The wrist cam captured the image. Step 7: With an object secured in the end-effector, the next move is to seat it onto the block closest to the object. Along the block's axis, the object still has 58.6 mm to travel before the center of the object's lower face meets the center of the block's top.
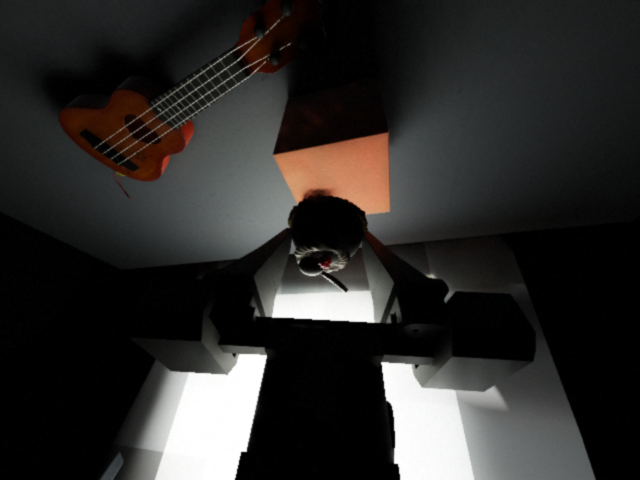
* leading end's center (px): [328, 222]
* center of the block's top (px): [338, 186]
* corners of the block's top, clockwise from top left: [271, 154], [389, 131], [390, 212], [305, 222]
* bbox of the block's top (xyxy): [271, 131, 390, 222]
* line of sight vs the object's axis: 52 degrees
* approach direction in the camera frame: [0.06, -0.83, 0.55]
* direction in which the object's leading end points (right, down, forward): [0.08, -0.83, 0.56]
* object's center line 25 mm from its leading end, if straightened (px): [326, 248]

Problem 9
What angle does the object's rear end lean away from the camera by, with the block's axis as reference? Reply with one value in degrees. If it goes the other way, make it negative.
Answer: 0

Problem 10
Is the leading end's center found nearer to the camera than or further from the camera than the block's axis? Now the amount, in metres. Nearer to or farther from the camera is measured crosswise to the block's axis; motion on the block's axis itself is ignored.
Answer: nearer, 0.0154 m

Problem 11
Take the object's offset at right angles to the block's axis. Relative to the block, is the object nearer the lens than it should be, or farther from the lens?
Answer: Nearer
